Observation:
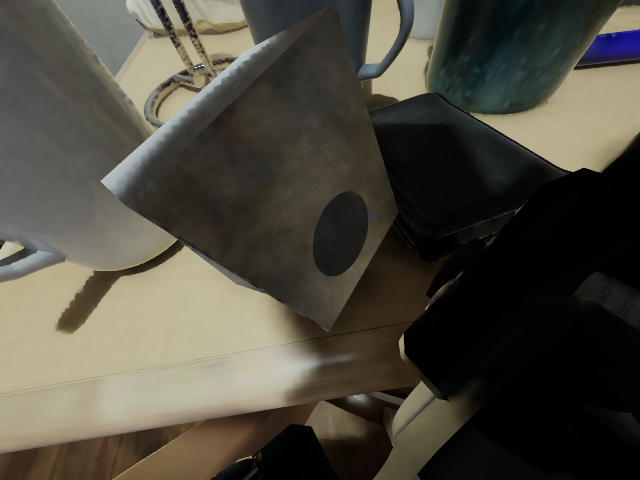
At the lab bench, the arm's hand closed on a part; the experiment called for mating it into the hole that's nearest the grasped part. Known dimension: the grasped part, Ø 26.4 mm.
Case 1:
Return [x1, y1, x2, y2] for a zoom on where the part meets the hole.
[290, 180, 520, 410]
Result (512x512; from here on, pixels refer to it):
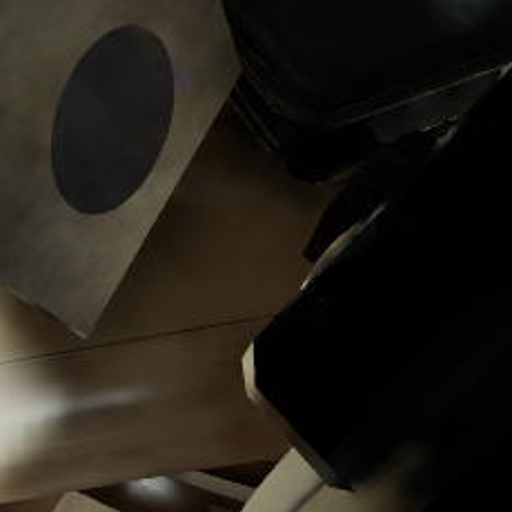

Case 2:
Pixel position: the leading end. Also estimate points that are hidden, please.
[360, 200]

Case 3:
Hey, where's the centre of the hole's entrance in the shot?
[120, 123]

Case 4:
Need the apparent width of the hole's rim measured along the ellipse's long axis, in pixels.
196

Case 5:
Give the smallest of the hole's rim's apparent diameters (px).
113

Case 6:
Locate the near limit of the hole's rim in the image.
[57, 103]

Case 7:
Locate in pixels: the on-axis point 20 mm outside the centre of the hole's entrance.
[247, 163]

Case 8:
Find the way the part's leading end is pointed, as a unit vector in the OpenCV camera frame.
[-0.56, -0.52, 0.65]

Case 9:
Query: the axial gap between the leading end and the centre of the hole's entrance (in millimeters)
32.7

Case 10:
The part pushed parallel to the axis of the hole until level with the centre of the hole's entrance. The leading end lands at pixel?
[121, 124]

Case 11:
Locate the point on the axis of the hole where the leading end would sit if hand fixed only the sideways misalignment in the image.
[360, 199]

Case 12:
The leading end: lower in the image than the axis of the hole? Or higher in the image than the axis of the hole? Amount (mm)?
0.1 mm lower

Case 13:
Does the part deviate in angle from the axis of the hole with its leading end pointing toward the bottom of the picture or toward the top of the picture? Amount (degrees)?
17° up

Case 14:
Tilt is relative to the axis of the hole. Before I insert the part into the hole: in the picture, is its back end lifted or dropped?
Dropped

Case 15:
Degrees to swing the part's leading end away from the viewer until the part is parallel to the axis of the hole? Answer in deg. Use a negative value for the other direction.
-4

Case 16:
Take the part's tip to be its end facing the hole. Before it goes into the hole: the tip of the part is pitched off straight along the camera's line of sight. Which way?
Away from the lens

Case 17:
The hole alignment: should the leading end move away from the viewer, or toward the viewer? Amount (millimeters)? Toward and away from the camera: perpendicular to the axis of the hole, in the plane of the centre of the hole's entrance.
0.5 mm toward
